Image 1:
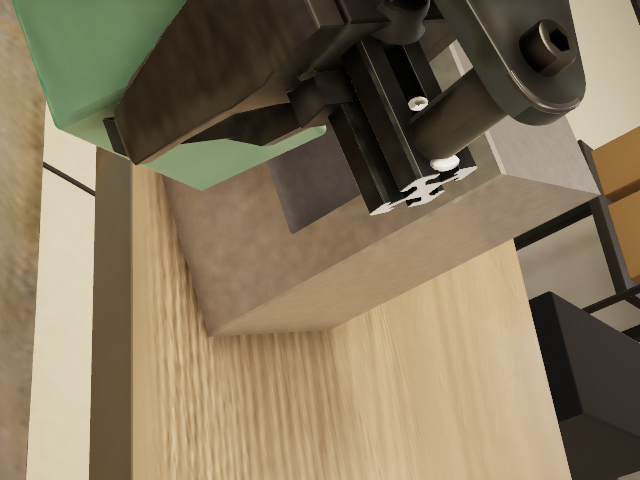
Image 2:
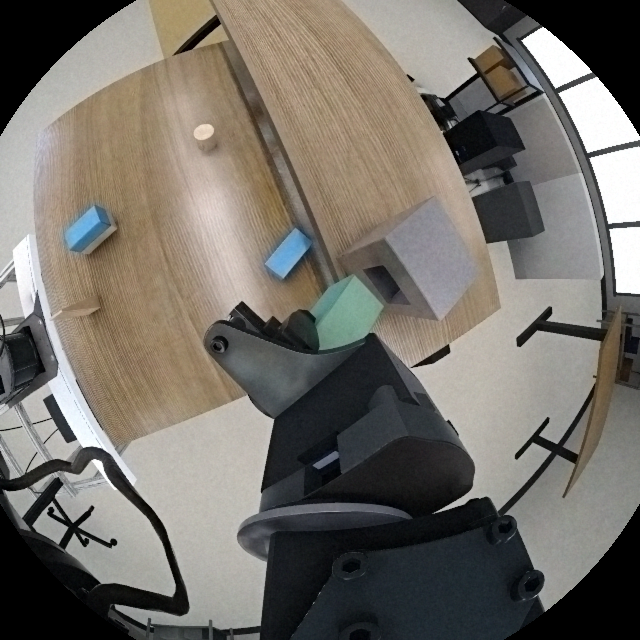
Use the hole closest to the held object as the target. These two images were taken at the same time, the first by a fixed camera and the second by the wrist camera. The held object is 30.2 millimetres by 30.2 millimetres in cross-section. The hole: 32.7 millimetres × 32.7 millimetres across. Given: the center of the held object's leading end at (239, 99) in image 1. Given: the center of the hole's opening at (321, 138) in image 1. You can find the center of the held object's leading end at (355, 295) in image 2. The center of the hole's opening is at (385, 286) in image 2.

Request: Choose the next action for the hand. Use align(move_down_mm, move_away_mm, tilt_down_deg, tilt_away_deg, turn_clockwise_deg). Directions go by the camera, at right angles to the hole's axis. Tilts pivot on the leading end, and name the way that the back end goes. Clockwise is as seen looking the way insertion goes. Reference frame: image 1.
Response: align(4.3, -7.8, 9, 22, 0)

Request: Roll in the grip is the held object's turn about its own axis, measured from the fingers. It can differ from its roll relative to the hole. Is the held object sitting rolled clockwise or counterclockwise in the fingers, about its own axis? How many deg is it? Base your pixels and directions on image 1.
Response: 1° clockwise
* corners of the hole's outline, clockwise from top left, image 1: (249, 110), (352, 37), (403, 169), (291, 235)
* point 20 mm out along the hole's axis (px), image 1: (263, 126)
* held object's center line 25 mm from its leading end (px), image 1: (196, 66)
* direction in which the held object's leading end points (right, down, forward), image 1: [0.24, 0.11, 0.97]
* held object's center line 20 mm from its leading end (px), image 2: (341, 317)
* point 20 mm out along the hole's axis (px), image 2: (365, 305)
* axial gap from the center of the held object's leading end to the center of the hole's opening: 20.3 mm
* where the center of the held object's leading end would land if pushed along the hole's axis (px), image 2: (376, 277)
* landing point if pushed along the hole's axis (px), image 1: (299, 113)

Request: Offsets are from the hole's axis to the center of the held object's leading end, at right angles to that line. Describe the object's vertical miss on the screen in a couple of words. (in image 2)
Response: Too far up

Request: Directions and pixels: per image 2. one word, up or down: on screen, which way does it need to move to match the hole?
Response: down
